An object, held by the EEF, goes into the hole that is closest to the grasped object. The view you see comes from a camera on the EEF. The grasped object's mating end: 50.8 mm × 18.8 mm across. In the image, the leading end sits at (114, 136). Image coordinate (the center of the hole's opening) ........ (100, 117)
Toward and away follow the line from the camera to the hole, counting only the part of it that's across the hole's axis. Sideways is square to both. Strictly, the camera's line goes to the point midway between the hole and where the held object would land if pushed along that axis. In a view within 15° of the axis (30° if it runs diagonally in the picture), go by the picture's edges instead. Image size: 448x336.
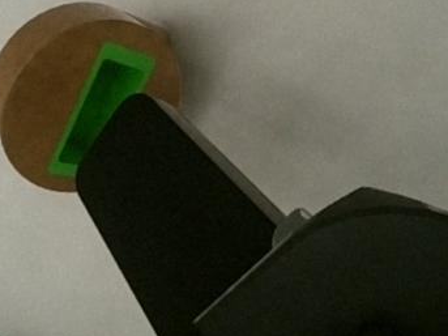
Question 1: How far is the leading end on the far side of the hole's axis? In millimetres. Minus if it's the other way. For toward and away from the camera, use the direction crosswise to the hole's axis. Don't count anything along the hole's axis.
-5.3
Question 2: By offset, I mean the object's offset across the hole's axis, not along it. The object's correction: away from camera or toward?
Away from the camera.
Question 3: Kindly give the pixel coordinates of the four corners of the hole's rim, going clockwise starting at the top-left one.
(104, 56), (145, 71), (97, 167), (56, 162)
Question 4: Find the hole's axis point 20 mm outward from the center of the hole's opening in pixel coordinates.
(118, 140)
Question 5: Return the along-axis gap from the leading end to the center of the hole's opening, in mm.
21.5 mm
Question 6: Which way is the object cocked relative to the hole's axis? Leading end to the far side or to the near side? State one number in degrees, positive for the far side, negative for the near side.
-6
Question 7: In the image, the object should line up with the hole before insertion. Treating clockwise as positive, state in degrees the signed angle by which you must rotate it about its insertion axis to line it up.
-8°
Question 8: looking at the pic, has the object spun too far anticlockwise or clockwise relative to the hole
clockwise
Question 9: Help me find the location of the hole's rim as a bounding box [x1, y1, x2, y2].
[56, 56, 145, 167]
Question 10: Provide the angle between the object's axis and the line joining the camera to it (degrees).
49°
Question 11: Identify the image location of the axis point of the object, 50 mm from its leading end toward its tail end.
(181, 225)
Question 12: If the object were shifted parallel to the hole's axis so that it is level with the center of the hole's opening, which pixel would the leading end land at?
(94, 111)
